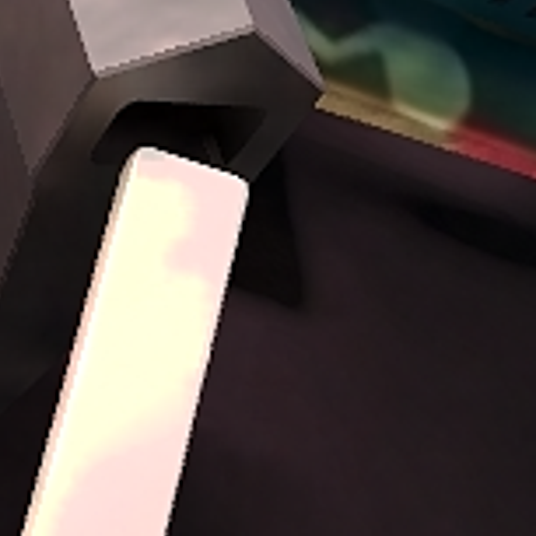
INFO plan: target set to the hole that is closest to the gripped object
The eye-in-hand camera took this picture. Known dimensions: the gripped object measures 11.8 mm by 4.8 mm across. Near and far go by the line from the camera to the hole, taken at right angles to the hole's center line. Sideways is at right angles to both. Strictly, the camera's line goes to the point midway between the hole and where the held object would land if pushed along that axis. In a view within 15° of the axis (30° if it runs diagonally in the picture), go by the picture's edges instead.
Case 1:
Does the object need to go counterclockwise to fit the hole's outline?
No

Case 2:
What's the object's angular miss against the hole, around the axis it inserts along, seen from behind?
11.1 degrees counterclockwise

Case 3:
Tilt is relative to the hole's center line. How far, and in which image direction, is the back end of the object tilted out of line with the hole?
28.6° to the left

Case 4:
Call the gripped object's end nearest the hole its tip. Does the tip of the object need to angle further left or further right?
Further left

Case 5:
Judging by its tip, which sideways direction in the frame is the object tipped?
Right
